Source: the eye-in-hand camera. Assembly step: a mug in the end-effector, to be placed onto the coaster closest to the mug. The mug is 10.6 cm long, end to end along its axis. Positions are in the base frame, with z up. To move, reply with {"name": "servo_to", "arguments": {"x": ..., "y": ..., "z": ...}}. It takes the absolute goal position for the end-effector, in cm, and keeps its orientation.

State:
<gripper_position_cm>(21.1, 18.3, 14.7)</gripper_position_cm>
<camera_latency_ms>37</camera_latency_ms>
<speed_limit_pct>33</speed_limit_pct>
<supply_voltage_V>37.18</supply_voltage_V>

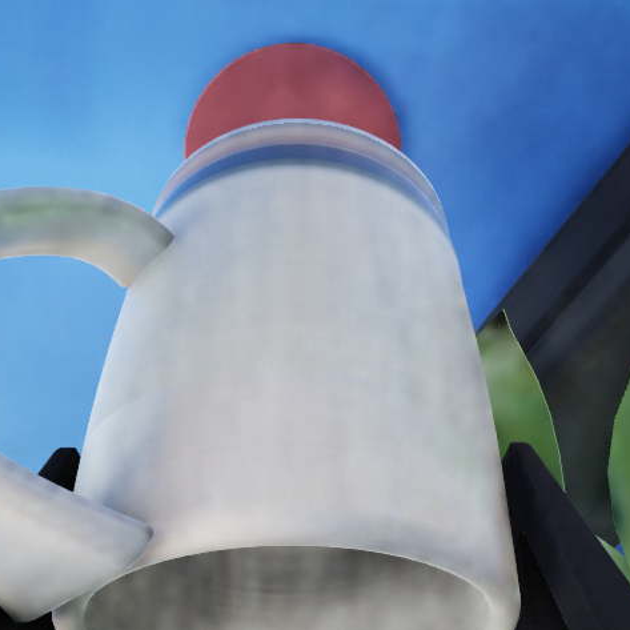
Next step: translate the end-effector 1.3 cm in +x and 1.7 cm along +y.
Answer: {"name": "servo_to", "arguments": {"x": 22.4, "y": 20.0, "z": 14.7}}
